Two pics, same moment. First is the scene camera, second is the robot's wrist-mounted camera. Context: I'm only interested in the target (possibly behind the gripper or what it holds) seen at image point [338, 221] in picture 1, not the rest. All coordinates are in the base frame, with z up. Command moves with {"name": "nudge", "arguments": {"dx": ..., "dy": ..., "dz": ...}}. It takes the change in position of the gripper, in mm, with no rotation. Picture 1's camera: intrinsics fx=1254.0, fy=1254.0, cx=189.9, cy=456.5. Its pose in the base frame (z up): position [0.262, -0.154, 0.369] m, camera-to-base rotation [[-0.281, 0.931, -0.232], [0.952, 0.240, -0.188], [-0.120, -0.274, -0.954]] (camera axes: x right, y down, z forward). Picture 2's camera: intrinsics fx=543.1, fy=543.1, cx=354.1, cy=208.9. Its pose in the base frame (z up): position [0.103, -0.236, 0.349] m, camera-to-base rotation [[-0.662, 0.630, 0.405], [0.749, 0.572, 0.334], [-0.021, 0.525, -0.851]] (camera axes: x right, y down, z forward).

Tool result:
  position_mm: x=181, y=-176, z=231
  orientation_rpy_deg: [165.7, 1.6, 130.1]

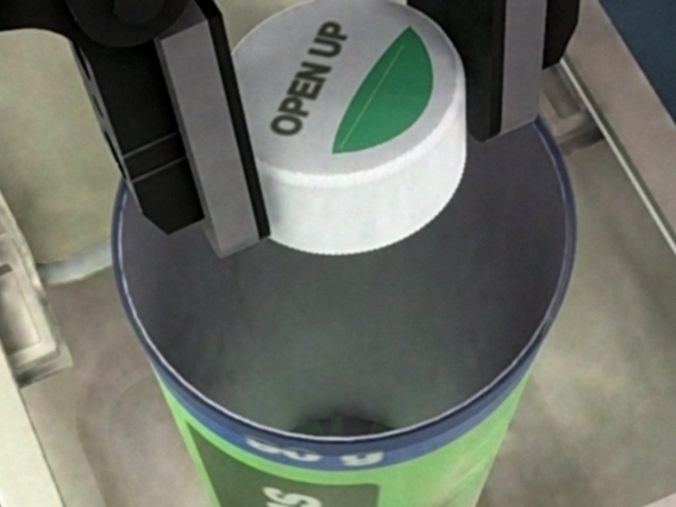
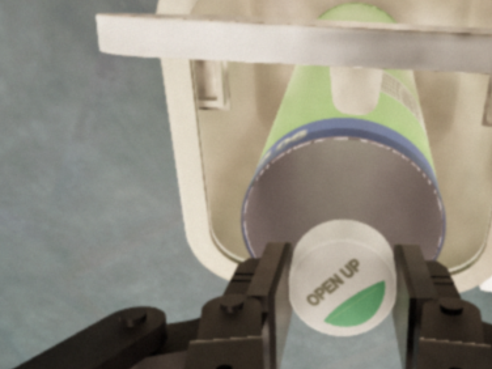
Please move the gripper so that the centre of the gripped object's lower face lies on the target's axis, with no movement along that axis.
{"name": "nudge", "arguments": {"dx": 0, "dy": -1, "dz": 0}}
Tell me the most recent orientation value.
[165.7, 1.6, 130.1]
